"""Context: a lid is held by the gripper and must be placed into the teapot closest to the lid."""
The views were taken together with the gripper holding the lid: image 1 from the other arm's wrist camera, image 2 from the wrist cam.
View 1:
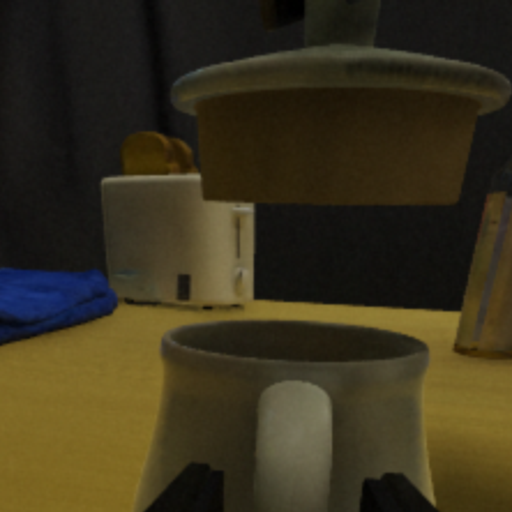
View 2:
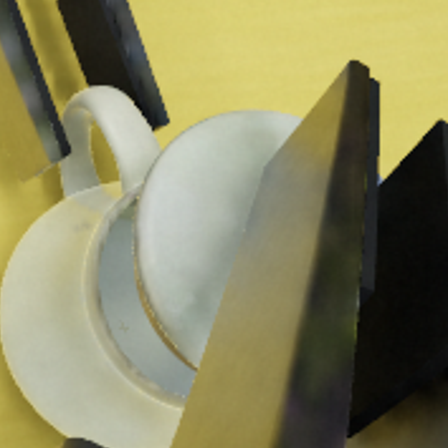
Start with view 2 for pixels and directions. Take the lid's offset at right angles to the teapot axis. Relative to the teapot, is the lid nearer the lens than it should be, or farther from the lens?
Nearer
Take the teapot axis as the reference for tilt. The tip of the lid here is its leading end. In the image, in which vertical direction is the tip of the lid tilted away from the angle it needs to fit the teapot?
Down
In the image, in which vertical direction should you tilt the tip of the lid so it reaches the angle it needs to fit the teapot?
Up
